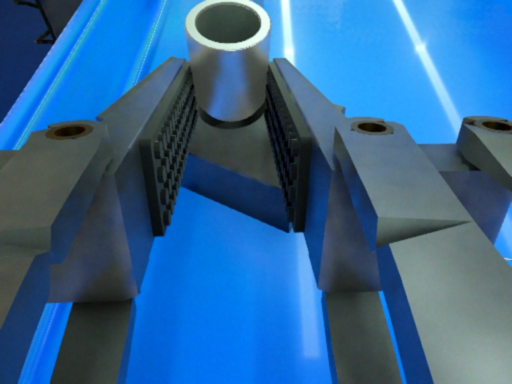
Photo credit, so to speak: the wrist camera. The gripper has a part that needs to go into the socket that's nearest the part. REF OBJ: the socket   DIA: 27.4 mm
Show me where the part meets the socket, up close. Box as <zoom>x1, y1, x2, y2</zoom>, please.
<zoom>100, 0, 400, 300</zoom>
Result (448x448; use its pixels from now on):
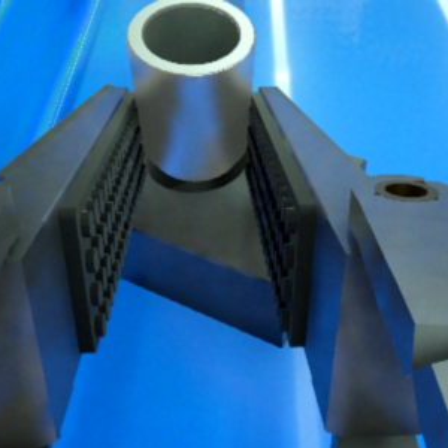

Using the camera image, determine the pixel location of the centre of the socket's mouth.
[196, 158]

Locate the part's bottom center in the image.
[195, 148]

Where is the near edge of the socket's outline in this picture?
[200, 192]

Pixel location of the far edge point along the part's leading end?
[192, 117]

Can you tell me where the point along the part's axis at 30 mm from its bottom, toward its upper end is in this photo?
[191, 37]

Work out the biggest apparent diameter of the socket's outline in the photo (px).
102 px

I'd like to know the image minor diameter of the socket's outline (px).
64 px

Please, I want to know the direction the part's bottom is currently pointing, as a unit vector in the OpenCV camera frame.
[-0.03, 0.51, 0.86]

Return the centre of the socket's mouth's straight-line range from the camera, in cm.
15.5 cm

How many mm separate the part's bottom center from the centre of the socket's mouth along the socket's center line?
11.8 mm

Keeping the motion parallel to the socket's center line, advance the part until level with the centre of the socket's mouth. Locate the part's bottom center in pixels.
[199, 186]

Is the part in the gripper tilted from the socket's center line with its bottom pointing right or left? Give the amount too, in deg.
left, 3°

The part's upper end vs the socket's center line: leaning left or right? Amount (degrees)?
right, 3°

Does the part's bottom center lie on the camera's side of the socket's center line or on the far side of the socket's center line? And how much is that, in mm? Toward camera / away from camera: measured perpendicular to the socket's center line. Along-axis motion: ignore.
camera's side, 11.7 mm

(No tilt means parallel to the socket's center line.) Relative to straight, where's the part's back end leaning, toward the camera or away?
It's leaning toward the camera.

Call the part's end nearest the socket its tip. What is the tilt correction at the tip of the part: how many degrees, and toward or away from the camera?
9° toward the camera
